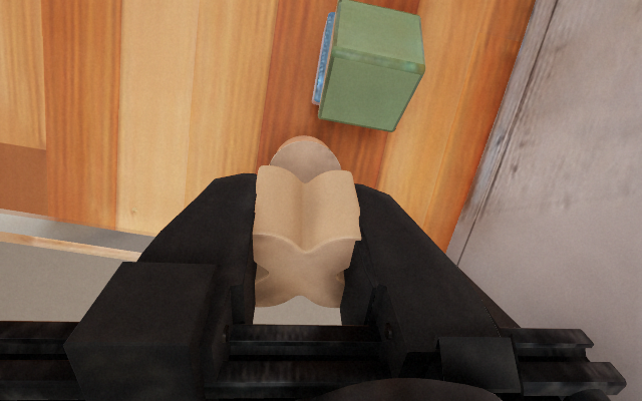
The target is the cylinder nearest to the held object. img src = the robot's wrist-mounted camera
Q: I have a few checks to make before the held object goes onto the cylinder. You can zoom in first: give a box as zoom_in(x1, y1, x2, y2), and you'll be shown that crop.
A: zoom_in(150, 130, 410, 390)
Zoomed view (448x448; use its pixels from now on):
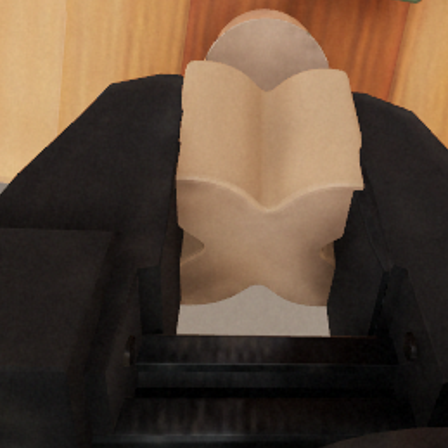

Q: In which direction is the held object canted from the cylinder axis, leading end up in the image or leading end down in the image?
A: up

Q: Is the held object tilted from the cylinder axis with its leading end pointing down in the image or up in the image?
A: up

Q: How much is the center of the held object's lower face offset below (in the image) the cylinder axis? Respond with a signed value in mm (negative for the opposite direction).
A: +0.5

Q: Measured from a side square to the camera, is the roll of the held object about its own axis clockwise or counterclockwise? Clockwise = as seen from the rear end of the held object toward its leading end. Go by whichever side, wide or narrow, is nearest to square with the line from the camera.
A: clockwise
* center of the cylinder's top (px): (266, 84)
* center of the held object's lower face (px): (262, 127)
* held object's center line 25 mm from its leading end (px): (263, 250)
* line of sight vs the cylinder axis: 11°

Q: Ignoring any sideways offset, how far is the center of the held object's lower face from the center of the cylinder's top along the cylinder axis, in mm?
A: Hard to tell from nearly end-on: probably 29 to 42 mm. A side view would settle it.
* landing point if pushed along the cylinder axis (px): (261, 86)
